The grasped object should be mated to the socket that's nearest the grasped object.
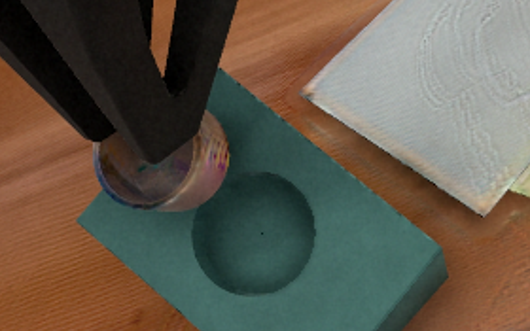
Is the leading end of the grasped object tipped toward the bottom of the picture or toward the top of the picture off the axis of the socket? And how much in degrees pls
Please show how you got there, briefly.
Leading end at x=178, y=156
10 mm back along its center line: x=152, y=151
If it were straight, that would be at x=158, y=149
The difference has a component of 2.7 px toward the bottom of the picture
At about 4.42 px/mm, that's 2.7 / 4.42 = 0.6 mm
Its back end leans asin(0.6 / 10) = 3° that way, so its leading end points toward the top of the picture
Answer: Up, 3°

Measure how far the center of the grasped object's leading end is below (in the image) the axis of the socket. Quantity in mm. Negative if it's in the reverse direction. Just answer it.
-14.2

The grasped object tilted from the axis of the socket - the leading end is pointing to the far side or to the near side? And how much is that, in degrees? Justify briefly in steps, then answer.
If it were straight, the grasped object would be seen about 26° from end-on
It's seen about 34° from end-on
Its back end leans 34 - 26 = 8° to the far side, so its leading end points to the near side
Answer: Near side, 8°

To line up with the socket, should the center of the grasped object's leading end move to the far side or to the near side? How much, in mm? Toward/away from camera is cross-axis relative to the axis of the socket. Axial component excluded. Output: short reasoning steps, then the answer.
Leading end at x=178, y=156, socket at x=253, y=232
Gap along the axis ≈ 9.0 mm
Pushed straight in, it lands at x=194, y=162
Its miss has a component of 75.0 px to the far side
Scale that way ≈ 3.79 px/mm
Offset = 75.0 / 3.79 = 19.8 mm
Answer: Near side, 19.8 mm

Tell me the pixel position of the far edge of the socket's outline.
x=193, y=218

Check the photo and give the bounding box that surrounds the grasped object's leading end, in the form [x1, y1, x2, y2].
[130, 103, 228, 211]

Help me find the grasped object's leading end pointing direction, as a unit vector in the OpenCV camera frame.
[0.19, 0.08, 0.98]

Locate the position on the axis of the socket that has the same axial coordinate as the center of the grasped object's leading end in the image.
x=241, y=232

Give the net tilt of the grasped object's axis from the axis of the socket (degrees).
8°
